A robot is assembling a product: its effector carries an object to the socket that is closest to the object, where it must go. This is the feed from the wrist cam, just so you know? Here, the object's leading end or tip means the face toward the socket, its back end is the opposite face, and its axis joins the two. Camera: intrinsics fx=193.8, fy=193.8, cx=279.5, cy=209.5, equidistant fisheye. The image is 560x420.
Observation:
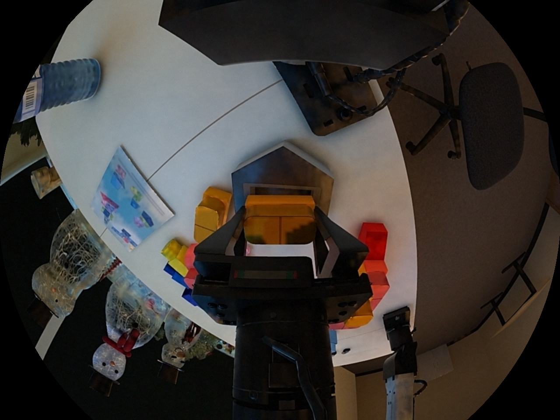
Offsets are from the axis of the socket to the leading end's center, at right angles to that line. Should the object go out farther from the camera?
No
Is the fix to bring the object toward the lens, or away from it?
Toward the lens, 4.0 mm.
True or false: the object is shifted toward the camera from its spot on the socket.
False
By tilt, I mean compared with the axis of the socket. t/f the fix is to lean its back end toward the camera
false
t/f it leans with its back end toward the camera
true
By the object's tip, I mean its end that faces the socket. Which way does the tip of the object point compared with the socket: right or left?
Left
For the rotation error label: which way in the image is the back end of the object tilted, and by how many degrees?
Right, 4.6°
